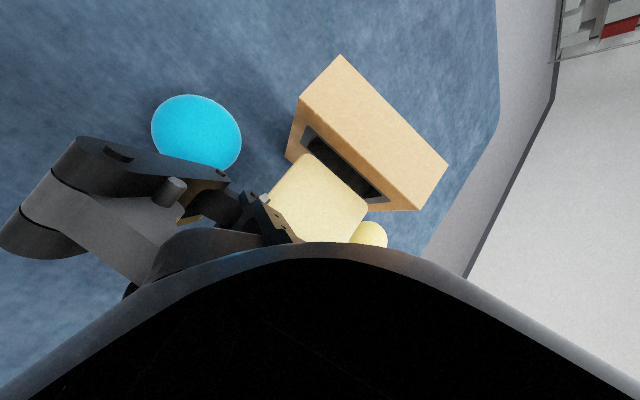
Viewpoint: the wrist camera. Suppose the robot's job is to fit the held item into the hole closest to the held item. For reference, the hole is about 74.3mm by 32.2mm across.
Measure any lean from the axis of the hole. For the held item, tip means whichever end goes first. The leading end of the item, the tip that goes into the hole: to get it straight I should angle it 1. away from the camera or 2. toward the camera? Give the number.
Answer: 2
